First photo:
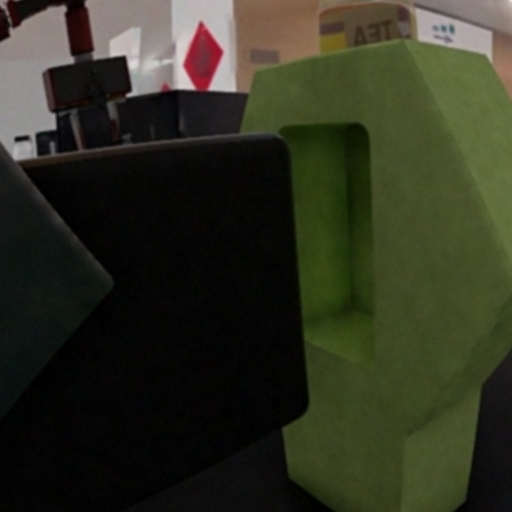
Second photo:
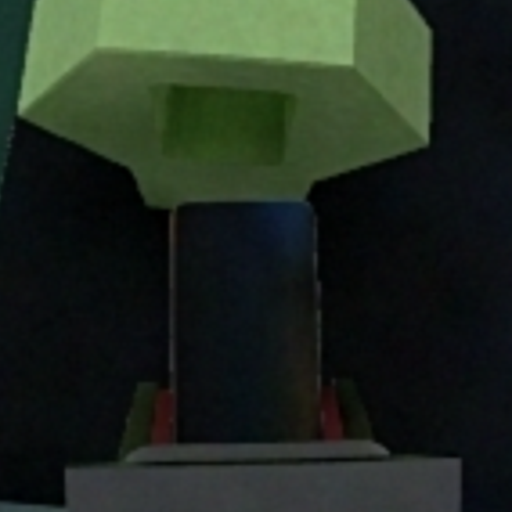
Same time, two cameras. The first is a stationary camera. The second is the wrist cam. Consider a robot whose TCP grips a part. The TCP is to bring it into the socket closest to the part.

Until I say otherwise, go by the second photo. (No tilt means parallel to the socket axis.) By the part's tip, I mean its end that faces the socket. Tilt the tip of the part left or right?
Right

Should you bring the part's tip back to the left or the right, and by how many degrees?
The right, 5.0°

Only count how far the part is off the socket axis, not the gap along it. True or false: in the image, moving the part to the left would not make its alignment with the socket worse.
True

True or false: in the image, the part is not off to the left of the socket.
True
